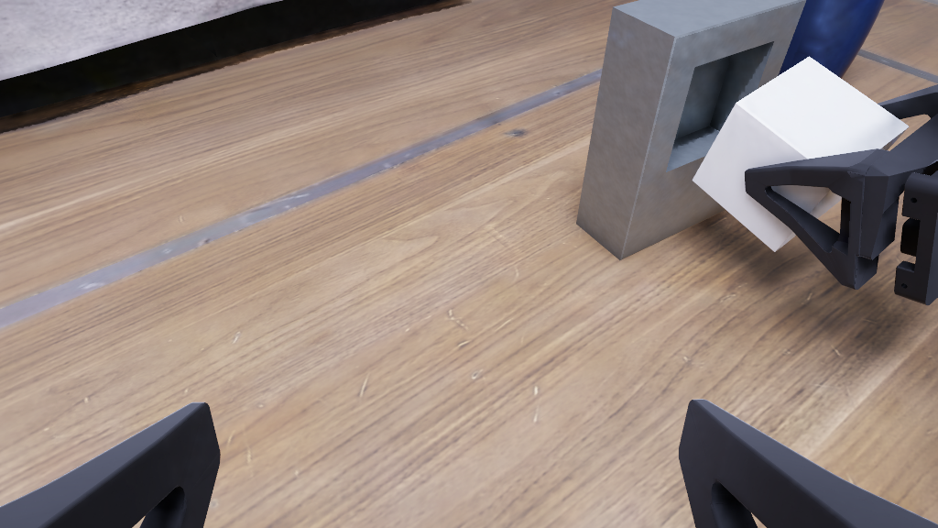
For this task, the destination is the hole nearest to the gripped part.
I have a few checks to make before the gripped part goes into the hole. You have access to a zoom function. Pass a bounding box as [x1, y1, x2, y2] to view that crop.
[560, 0, 860, 300]
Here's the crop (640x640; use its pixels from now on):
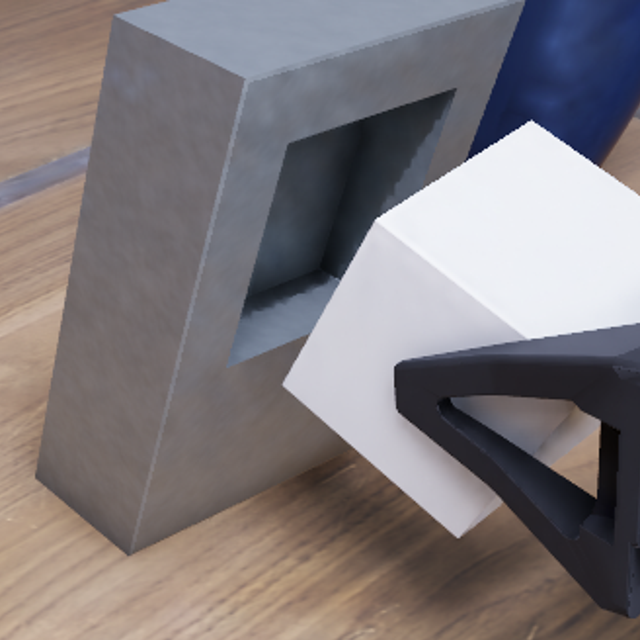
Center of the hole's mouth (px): (338, 231)
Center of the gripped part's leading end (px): (400, 258)
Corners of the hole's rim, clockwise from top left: (288, 143), (457, 87), (380, 303), (225, 368)
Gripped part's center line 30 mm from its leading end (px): (487, 326)
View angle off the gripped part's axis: 76°
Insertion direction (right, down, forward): [-0.54, -0.58, 0.61]
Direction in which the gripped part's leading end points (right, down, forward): [-0.60, -0.70, 0.38]
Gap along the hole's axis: 23.6 mm
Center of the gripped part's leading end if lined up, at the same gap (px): (404, 267)
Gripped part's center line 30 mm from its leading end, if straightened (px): (493, 308)
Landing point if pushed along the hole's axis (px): (333, 222)
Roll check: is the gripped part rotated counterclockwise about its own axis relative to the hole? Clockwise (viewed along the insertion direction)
Yes
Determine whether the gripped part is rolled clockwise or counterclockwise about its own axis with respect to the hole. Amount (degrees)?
Counterclockwise, 8°
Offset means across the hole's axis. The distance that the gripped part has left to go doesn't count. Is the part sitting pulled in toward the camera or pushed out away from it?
Pulled in toward the camera, 5.1 mm.
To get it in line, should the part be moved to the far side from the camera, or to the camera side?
To the far side from the camera, 5.1 mm.
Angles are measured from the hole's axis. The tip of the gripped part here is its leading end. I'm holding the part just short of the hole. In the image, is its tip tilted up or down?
Up
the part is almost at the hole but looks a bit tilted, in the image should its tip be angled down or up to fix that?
its tip should be angled down.
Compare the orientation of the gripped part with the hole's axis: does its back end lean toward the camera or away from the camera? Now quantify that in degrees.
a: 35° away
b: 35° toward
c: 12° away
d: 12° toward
c
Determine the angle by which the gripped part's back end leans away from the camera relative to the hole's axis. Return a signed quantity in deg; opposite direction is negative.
+12
